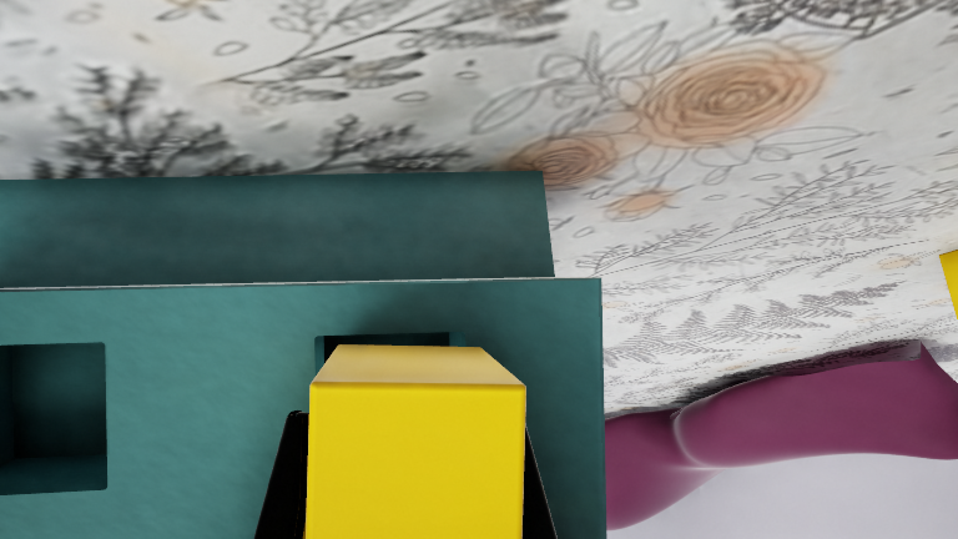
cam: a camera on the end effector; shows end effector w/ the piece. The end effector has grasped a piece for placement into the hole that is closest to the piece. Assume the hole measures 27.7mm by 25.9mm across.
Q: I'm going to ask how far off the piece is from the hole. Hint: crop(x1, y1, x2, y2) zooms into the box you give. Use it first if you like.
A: crop(220, 179, 580, 539)
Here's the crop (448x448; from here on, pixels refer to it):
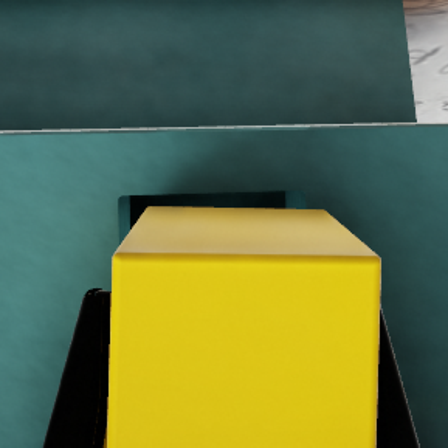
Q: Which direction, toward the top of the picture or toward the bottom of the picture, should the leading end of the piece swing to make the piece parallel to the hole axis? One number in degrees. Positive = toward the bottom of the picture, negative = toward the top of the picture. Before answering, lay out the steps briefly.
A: Leading end at (234, 290)
50 mm back along its center line: (245, 381)
If it were straight, that would be at (260, 377)
The difference has a component of 2.9 px toward the bottom of the picture
At about 10.28 px/mm, that's 2.9 / 10.28 = 0.3 mm
Its rear end leans asin(0.3 / 50) = 0° that way
Final answer: 0
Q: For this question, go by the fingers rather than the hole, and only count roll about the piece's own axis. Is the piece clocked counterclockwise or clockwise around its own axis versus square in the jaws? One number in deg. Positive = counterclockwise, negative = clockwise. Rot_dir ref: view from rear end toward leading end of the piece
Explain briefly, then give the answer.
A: Across its leading end, its midline runs from (143, 289) to (323, 291)
Square in the fingers, that would run from (143, 291) to (323, 290)
So it's rolled about 1° clockwise
Final answer: -1
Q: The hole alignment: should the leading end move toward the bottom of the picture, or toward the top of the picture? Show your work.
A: Leading end at (234, 290), hole at (214, 280)
Gap along the axis ≈ 1.2 mm
Pushed straight in, it lands at (234, 289)
Its miss has a component of 9.4 px toward the bottom of the picture
Scale that way ≈ 6.75 px/mm
Offset = 9.4 / 6.75 = 1.4 mm
Final answer: Up
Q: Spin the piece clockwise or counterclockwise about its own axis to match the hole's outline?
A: Counterclockwise
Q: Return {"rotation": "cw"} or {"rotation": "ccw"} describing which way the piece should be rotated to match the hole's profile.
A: {"rotation": "ccw"}
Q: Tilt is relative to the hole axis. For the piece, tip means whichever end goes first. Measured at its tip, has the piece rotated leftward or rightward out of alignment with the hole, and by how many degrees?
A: Rightward, 2°
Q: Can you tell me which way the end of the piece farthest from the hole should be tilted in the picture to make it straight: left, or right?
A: Right
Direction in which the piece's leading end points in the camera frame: [-0.11, 0.00, 0.99]
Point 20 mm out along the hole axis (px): (219, 305)
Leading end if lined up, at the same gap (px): (215, 281)
